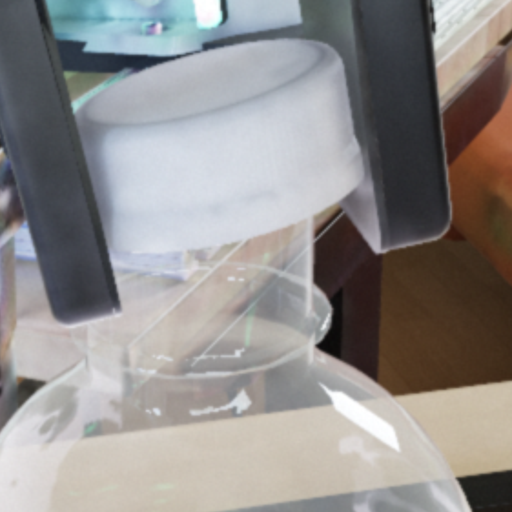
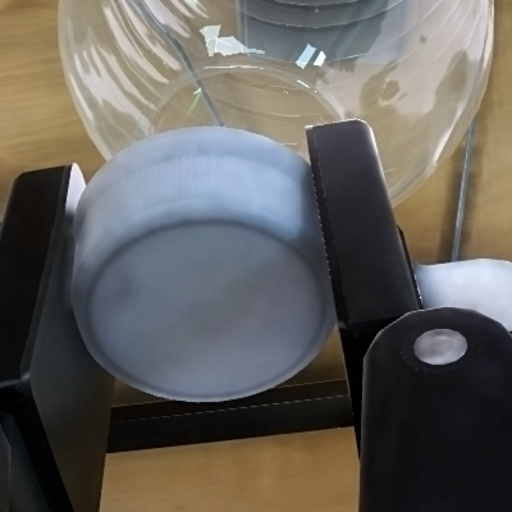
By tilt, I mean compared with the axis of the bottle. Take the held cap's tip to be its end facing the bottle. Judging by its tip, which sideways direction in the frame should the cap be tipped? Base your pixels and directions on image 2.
Right

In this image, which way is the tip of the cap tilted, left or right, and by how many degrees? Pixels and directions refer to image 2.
Left, 9 degrees

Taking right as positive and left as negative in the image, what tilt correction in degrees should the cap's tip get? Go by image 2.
9°

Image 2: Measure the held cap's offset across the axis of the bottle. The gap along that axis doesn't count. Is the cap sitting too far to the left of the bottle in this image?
Yes
